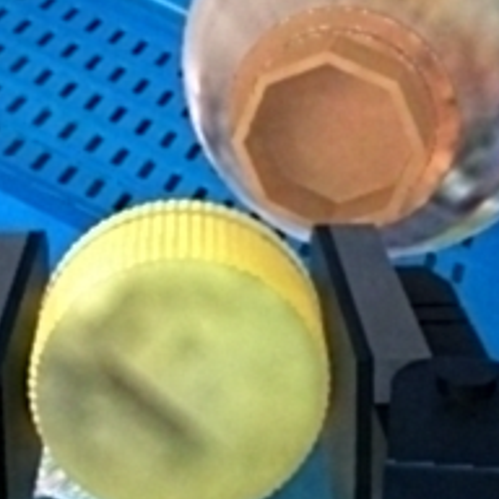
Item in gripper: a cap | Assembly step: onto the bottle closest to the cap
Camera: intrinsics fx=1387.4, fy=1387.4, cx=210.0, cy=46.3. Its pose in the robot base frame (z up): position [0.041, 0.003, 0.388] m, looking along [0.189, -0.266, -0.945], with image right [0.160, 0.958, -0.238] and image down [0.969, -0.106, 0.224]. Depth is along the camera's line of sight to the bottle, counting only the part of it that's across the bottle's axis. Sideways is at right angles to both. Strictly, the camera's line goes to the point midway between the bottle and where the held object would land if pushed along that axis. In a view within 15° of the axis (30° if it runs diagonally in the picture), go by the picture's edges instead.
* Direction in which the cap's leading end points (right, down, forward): [-0.03, -0.23, 0.97]
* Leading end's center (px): (180, 333)
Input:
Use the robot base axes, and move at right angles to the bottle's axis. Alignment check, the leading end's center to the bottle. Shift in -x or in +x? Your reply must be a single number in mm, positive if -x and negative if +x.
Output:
8.9
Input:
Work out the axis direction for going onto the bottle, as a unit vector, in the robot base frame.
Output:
[0.00, 0.00, -1.00]
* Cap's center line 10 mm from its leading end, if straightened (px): (155, 375)
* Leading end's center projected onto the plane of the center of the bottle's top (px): (251, 219)
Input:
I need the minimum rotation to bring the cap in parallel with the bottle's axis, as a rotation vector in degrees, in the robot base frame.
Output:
[15, -2, 0]
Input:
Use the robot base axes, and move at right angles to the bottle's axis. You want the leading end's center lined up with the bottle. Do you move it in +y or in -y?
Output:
+y
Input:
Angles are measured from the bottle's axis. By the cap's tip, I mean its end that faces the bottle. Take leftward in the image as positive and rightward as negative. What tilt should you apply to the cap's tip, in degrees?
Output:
-14°
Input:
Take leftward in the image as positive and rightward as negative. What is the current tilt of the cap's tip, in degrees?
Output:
14°
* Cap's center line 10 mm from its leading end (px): (181, 376)
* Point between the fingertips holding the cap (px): (180, 332)
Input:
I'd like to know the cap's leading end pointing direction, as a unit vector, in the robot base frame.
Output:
[-0.04, -0.26, -0.96]
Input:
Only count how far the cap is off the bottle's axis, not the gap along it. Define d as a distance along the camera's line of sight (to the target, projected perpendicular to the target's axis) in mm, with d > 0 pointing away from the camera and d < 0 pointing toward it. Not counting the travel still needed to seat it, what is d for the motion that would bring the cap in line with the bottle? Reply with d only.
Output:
-14.0
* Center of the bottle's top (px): (326, 147)
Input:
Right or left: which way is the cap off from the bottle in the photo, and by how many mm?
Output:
Left, 3.7 mm
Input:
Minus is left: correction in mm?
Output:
3.7 mm
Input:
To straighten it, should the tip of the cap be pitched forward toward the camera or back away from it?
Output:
The tip should be pitched forward toward the camera.
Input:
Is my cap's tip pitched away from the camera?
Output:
Yes.
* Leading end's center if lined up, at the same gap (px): (271, 247)
